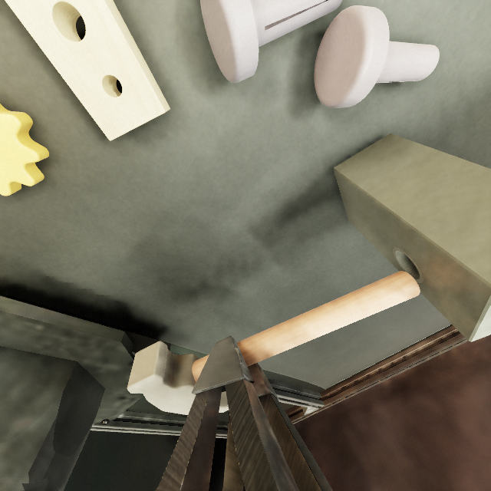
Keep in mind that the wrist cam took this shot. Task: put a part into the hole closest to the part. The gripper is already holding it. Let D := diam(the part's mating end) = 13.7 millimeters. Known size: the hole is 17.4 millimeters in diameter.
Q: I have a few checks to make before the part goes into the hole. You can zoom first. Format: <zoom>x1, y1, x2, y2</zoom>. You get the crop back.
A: <zoom>271, 170, 491, 390</zoom>
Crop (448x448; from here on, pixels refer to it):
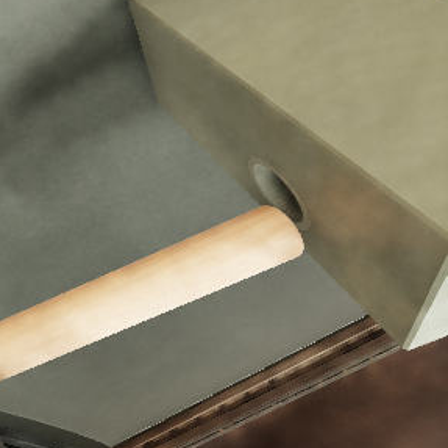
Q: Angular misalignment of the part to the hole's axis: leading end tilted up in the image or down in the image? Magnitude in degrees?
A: Down, 1.5°
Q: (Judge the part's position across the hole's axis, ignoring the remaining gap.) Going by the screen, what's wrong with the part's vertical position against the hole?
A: It's low
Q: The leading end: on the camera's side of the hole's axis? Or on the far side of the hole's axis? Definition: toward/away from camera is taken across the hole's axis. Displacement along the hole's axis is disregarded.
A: Camera's side
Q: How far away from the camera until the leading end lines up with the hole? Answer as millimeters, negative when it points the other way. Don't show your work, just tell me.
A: 5
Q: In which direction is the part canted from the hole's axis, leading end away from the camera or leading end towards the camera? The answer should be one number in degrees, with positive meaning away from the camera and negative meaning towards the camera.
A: 4.1
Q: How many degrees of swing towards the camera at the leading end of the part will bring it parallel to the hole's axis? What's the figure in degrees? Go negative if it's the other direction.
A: 4.1
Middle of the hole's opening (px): (277, 193)
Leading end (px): (285, 227)
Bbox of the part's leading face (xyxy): [265, 203, 307, 253]
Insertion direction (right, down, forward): [0.85, -0.49, -0.21]
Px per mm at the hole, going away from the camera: 1.3
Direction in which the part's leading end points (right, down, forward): [0.88, -0.45, -0.15]
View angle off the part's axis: 69.3°
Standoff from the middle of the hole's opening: 5 mm
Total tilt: 4.4°
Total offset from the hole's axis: 10 mm
